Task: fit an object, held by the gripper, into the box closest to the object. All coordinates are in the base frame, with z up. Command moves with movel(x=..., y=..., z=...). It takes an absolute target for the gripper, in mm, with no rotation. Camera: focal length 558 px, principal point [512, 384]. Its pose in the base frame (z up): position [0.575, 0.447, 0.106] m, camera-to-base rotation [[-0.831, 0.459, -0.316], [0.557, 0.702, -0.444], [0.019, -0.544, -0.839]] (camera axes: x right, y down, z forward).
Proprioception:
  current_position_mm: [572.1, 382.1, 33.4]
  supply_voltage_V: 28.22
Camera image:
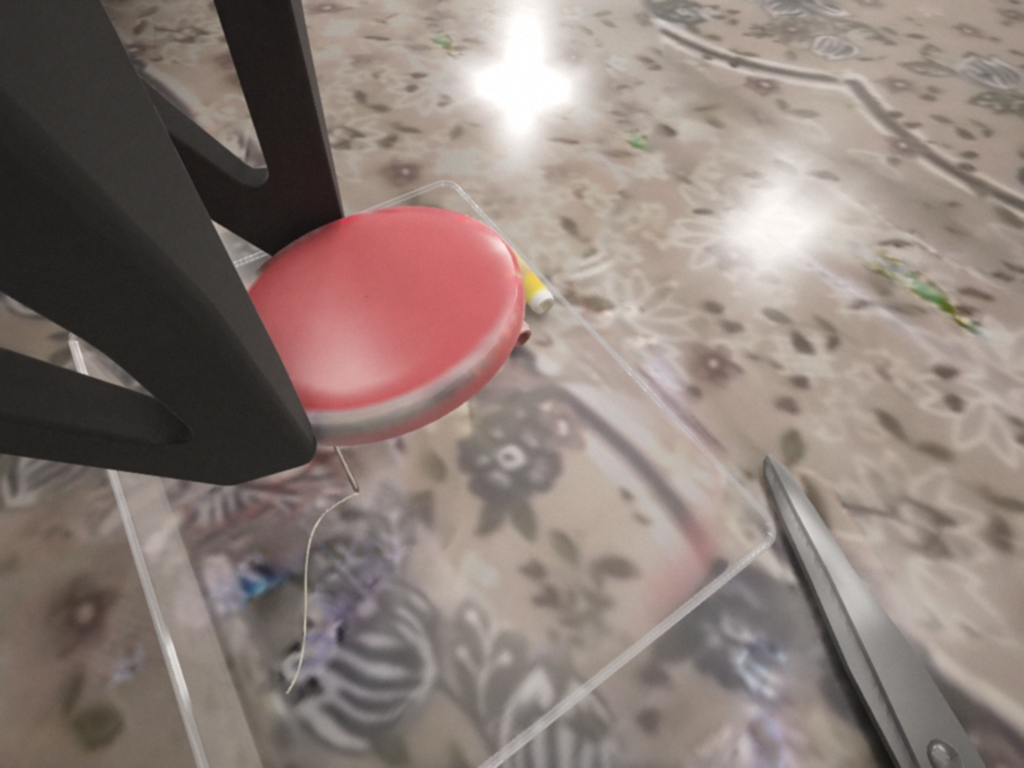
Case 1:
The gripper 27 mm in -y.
movel(x=572.1, y=355.1, z=33.4)
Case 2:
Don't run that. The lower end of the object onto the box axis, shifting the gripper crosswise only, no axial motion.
movel(x=577.1, y=390.2, z=33.4)
